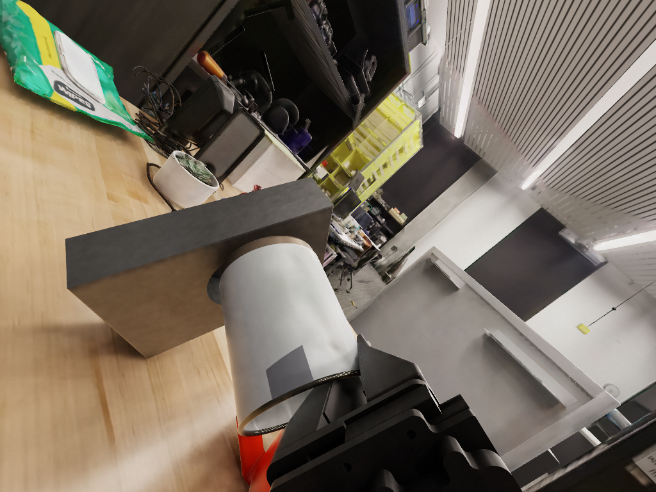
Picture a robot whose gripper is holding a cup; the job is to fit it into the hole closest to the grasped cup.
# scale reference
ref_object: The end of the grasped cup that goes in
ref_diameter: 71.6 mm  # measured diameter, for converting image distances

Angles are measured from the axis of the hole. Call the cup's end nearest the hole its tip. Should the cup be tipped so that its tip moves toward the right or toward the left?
Its tip should move toward the left.
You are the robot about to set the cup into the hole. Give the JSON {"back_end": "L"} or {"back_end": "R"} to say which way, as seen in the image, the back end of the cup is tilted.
{"back_end": "L"}
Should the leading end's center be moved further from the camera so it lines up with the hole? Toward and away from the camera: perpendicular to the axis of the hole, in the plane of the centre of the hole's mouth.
yes
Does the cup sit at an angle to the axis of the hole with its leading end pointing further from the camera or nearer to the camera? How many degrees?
4° further
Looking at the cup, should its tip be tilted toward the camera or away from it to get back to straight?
toward
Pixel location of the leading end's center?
(269, 267)
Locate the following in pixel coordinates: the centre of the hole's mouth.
(254, 276)
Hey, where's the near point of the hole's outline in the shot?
(240, 252)
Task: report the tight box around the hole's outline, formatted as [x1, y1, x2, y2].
[206, 244, 295, 305]
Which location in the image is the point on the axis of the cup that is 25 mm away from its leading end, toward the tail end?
(277, 294)
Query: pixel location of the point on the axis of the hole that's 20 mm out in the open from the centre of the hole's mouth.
(264, 296)
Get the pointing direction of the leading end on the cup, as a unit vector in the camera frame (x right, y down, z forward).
[-0.36, -0.72, 0.60]
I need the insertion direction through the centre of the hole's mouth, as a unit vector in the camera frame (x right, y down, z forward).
[-0.51, -0.70, 0.51]
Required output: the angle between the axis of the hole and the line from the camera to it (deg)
57
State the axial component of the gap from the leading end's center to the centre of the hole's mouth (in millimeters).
9.0
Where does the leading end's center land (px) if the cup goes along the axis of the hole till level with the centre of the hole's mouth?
(264, 258)
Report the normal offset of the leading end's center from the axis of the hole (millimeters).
21.5
